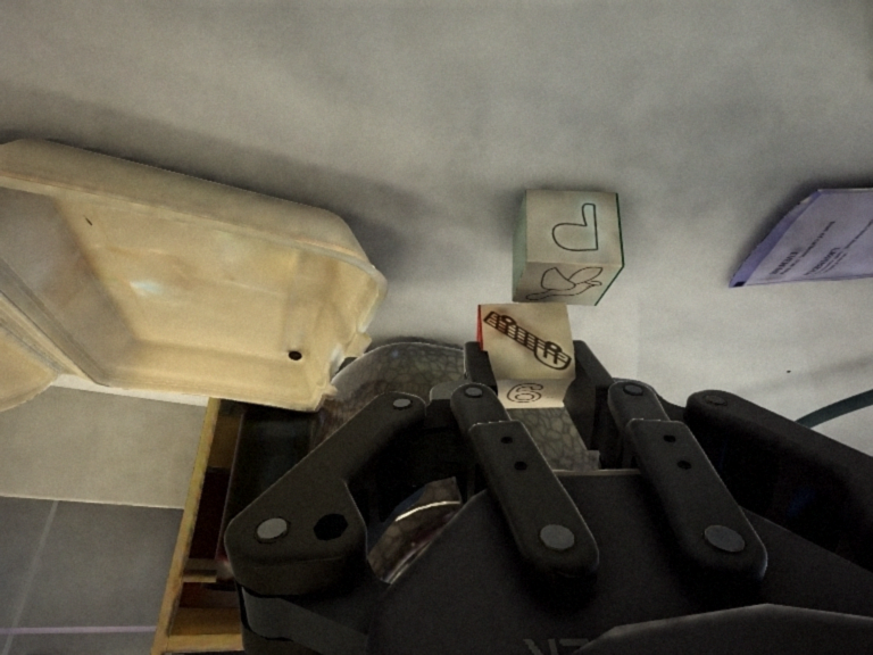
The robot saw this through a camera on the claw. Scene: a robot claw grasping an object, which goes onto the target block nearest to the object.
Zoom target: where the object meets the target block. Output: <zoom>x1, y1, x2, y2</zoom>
<zoom>380, 170, 690, 480</zoom>
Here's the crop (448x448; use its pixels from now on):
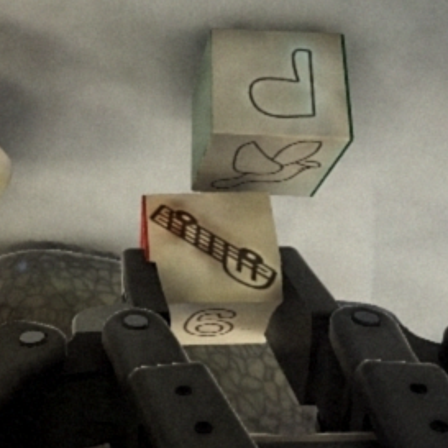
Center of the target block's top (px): (265, 168)
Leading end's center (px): (199, 220)
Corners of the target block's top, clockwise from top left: (210, 132), (354, 139), (312, 198), (190, 192)
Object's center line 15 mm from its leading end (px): (204, 272)
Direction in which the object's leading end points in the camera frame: [0.00, -0.88, 0.47]
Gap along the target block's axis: 6 mm
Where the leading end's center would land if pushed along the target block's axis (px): (199, 199)
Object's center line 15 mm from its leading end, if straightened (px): (200, 274)
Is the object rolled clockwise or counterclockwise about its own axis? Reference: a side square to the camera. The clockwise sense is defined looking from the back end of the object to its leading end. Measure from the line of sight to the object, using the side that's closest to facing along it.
Clockwise
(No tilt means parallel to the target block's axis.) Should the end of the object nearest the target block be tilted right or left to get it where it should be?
right
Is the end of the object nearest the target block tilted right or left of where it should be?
left
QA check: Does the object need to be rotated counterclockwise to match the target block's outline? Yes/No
No
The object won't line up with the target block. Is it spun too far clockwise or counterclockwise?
It's spun 4° too far counterclockwise.
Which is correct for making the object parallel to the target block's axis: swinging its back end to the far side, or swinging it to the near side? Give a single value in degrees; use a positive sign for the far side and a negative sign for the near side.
+4
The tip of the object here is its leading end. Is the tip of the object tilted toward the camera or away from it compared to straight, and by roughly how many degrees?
Away from the camera, 4°
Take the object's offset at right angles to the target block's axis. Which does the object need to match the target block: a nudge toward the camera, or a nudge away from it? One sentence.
It needs a nudge toward the camera.
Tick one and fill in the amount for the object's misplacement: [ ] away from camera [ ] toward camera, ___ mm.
Away from camera, 16 mm
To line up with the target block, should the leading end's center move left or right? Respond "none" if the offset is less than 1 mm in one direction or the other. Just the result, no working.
Right
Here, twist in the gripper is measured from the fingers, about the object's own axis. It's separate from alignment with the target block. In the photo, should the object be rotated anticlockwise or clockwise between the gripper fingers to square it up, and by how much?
It should be rotated 4° clockwise between the fingers.
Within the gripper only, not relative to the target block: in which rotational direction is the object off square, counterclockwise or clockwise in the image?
Counterclockwise
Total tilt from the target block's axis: 6 degrees
